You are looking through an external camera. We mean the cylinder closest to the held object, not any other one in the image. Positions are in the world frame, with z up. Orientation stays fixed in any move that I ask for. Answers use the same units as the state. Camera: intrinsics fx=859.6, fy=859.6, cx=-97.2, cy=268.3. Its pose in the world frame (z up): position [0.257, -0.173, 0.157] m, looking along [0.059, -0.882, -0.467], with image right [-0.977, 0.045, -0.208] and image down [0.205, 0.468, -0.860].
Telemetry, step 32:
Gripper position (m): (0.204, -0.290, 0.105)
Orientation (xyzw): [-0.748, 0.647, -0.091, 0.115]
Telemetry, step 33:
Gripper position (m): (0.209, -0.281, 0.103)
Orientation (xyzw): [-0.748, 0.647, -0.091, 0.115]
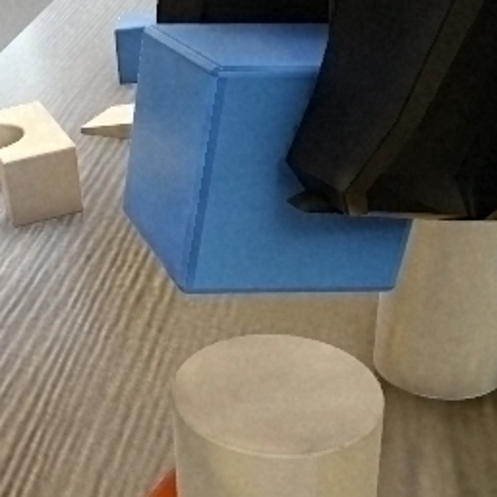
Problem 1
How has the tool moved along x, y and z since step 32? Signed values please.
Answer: (0.005, 0.009, -0.002)

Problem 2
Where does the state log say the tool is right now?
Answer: (0.209, -0.281, 0.103)

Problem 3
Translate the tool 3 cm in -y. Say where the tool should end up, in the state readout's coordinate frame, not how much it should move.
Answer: (0.209, -0.311, 0.103)
